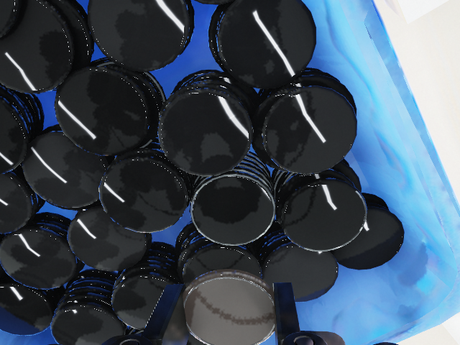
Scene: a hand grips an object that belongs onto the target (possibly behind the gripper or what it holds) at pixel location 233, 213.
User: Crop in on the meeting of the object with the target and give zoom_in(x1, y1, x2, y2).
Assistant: zoom_in(120, 105, 360, 345)
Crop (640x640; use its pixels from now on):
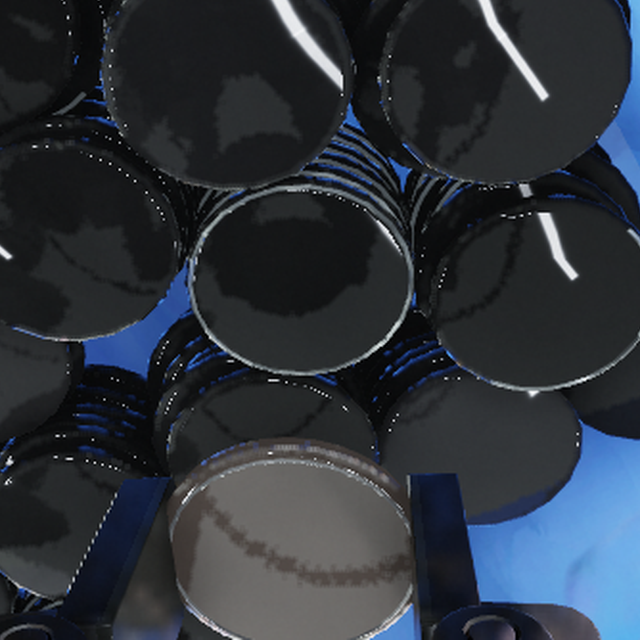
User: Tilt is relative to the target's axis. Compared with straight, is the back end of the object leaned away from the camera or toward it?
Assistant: Toward the camera
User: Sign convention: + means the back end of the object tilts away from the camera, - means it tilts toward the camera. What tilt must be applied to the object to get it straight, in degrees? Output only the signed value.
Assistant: +2
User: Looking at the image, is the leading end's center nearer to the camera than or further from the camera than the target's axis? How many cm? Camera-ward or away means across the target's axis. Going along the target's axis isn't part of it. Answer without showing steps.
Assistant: Further, 1.7 cm
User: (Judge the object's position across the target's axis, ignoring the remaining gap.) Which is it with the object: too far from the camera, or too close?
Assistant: Too far from the camera, 17 mm.
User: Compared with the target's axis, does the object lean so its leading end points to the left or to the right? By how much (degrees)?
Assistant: Right, 4°
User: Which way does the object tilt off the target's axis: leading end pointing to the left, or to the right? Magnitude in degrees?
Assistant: Right, 4°
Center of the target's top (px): [301, 289]
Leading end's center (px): [293, 541]
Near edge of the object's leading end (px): [291, 435]
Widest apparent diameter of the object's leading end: 266 px
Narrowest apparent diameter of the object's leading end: 200 px
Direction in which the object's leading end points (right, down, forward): [0.07, -0.44, 0.89]
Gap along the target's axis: 3.6 cm
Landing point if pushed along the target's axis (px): [291, 378]
